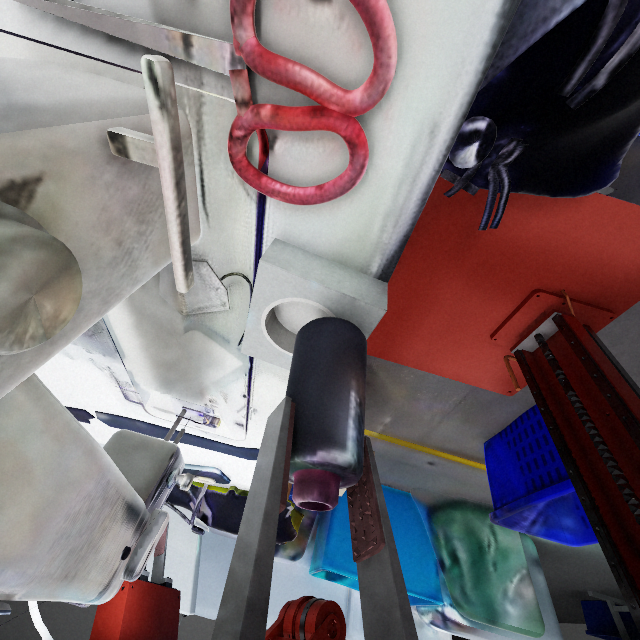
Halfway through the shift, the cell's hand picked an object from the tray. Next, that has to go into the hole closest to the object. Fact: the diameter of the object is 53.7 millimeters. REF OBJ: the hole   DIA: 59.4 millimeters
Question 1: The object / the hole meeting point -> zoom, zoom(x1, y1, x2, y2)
zoom(200, 270, 480, 550)
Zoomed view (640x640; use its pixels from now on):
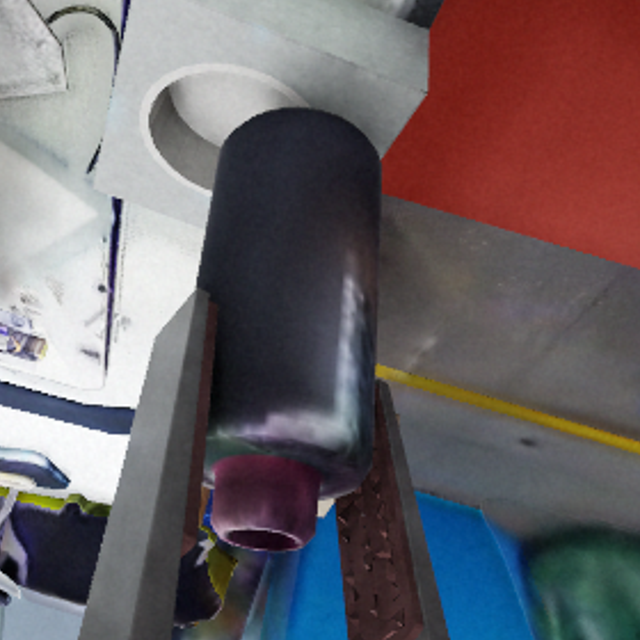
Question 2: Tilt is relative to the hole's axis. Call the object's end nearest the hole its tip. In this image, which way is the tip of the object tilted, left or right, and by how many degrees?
Left, 5 degrees
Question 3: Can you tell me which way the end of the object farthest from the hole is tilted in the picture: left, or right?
Right
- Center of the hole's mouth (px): (231, 140)
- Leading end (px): (300, 162)
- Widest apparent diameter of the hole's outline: 174 px
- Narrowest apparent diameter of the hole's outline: 121 px
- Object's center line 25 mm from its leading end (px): (294, 222)
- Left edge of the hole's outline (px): (148, 117)
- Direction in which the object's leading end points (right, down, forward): [0.10, -0.67, 0.74]
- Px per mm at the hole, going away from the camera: 2.0
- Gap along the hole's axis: 5 mm
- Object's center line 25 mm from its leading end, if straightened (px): (287, 220)
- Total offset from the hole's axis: 25 mm
